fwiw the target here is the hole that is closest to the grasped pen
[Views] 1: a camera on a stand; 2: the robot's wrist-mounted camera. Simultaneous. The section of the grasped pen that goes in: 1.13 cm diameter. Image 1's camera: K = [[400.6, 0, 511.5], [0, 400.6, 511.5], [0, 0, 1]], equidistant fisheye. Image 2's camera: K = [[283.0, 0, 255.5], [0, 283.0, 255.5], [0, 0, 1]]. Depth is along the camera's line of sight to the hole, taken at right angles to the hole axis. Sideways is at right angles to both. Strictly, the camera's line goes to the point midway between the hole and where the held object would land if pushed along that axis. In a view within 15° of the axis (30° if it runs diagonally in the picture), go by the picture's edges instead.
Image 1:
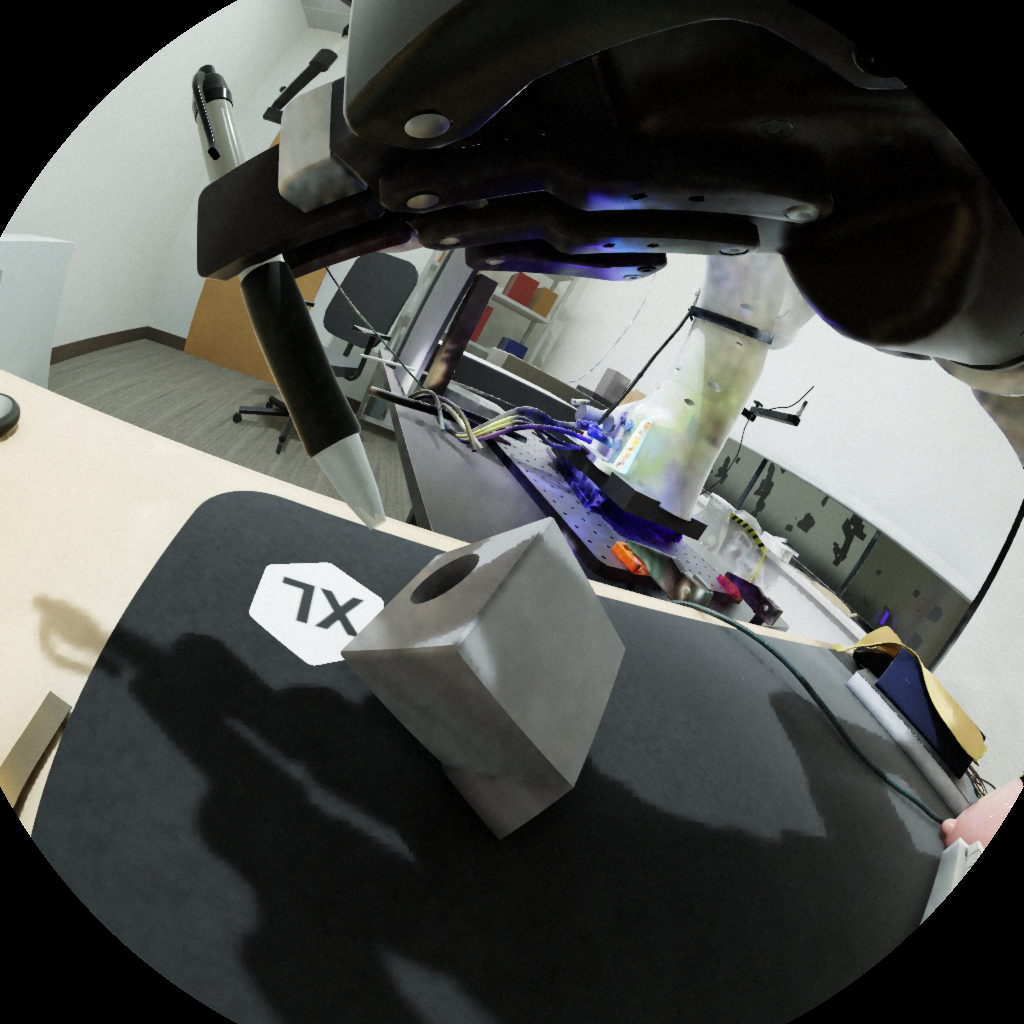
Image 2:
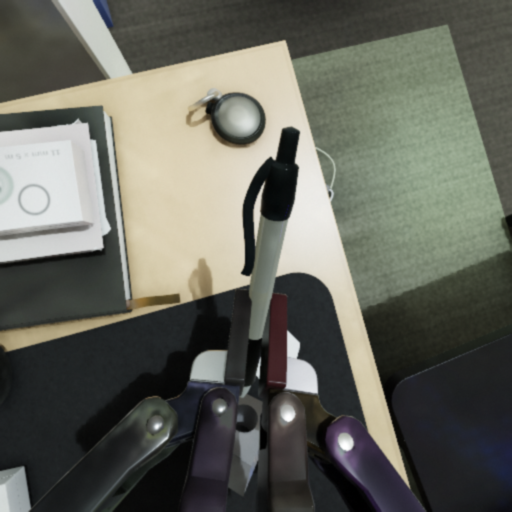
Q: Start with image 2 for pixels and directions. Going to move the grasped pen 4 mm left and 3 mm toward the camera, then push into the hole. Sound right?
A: No. That move goes the wrong way. Swing the grasped pen's rear end 5° away from the camera, pivoting on its leading end. Shift the grasped pen 4 mm right and 3 mm toward the camera. Then guide it straight in.
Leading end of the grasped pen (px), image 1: (378, 525)
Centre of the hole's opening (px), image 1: (444, 577)
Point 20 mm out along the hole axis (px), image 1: (389, 493)
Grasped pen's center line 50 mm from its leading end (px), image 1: (271, 298)
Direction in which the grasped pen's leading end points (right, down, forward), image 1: [0.42, 0.87, 0.26]
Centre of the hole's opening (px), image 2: (244, 417)
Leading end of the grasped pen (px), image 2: (241, 394)
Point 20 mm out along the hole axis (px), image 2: (248, 397)
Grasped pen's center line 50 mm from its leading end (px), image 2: (252, 338)
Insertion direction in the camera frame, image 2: [-0.14, 0.86, 0.49]
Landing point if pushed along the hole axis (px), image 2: (238, 411)
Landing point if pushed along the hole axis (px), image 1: (424, 593)
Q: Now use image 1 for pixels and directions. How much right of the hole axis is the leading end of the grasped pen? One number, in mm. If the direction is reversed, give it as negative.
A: -5
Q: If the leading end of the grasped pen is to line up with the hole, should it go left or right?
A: Right
